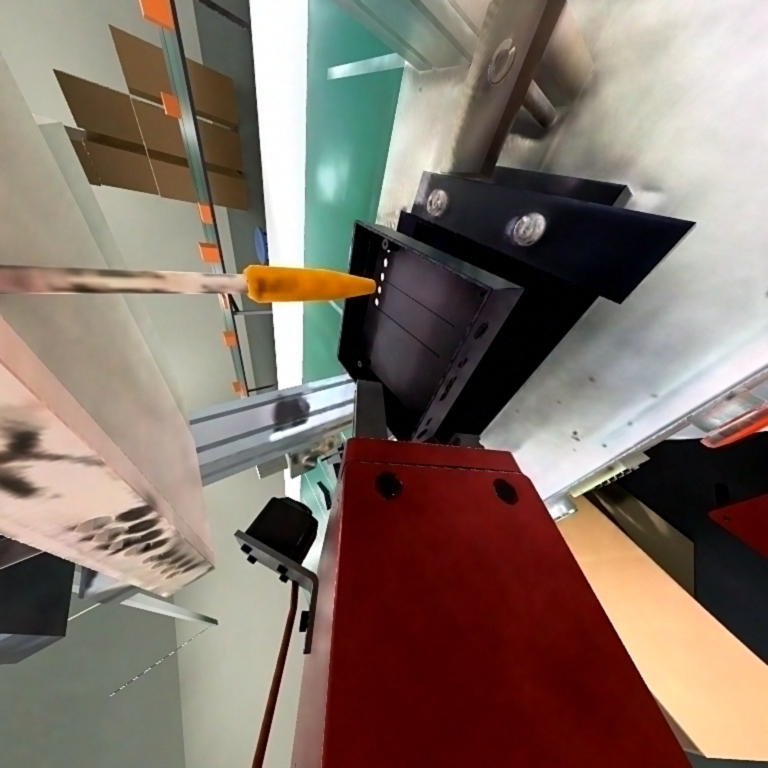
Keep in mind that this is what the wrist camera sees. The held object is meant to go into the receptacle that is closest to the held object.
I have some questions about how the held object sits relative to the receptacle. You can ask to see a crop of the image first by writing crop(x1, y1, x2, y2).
crop(310, 90, 650, 430)
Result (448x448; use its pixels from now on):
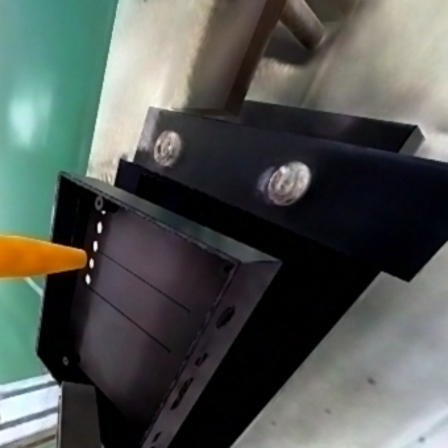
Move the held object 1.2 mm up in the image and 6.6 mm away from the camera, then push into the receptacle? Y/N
No. That move goes the wrong way. Shift the held object 1.2 mm up in the image and 6.6 mm towards the camera. Then push it straight in.
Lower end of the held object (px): (130, 321)
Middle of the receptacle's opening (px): (170, 313)
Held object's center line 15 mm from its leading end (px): (109, 325)
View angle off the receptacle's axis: 39 deg
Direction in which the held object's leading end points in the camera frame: [0.78, -0.24, 0.58]
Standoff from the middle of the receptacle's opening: 25.8 mm
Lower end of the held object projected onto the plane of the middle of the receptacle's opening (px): (161, 317)
